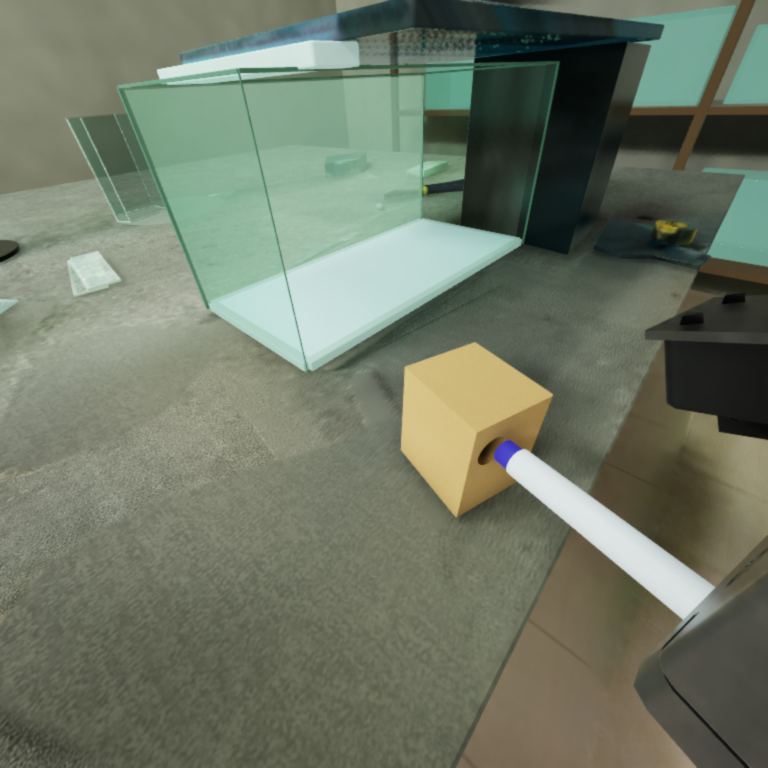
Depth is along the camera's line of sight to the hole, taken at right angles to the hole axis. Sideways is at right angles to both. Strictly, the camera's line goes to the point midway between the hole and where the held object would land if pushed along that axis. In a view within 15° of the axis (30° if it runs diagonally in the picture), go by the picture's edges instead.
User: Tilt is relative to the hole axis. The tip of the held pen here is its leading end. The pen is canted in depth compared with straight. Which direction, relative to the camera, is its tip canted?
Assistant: Away from the camera

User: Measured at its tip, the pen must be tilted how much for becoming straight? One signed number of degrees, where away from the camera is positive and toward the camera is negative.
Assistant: -6°

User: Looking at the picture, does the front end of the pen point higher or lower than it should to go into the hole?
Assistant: lower

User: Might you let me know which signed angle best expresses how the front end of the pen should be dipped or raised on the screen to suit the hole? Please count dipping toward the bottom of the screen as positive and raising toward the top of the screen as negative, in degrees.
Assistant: -4°

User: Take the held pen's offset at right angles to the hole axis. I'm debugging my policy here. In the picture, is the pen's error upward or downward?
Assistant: Upward

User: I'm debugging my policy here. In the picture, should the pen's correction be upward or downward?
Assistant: Downward
